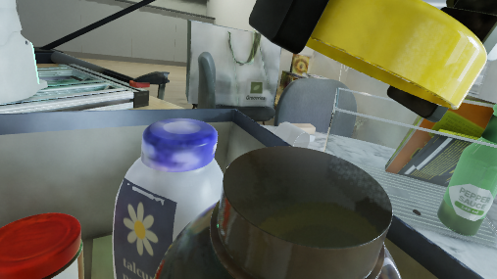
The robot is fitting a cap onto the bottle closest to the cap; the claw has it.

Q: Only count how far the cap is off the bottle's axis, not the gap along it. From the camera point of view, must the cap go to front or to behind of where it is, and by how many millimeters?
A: To front, 12.3 mm
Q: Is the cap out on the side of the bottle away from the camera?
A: Yes
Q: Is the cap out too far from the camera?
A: Yes
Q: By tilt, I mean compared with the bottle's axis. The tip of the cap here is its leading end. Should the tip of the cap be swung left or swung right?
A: It should be swung right.
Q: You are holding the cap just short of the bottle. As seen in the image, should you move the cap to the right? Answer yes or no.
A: No
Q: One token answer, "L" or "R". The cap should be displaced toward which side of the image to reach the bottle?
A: L
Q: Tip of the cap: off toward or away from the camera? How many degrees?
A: Toward, 7°
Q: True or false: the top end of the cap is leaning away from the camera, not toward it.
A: True
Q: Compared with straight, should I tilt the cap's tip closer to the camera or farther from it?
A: Farther from the camera.
